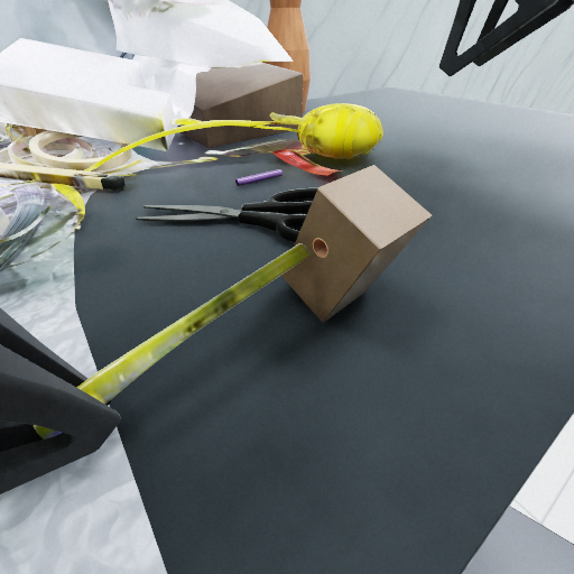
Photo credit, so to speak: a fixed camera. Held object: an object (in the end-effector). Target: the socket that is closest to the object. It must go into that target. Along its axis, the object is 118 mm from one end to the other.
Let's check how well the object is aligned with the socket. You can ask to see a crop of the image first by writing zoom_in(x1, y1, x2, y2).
zoom_in(230, 190, 350, 310)
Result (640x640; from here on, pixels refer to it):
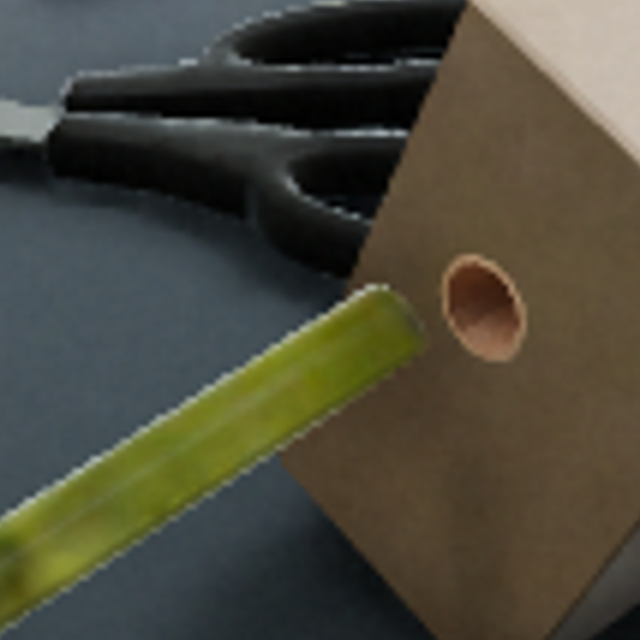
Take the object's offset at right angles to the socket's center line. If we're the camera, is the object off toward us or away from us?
away from us
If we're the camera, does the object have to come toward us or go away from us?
toward us
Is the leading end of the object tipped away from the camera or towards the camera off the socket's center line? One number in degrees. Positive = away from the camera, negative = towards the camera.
-6
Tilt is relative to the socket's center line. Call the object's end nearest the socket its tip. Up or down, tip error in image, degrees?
Up 5°
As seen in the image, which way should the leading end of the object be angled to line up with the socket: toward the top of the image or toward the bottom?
bottom
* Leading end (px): (404, 314)
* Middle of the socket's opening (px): (482, 309)
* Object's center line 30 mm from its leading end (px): (138, 492)
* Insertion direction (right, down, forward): [0.74, -0.44, 0.51]
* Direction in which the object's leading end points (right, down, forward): [0.73, -0.53, 0.42]
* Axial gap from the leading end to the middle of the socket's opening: 3.6 mm
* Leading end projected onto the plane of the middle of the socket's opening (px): (433, 299)
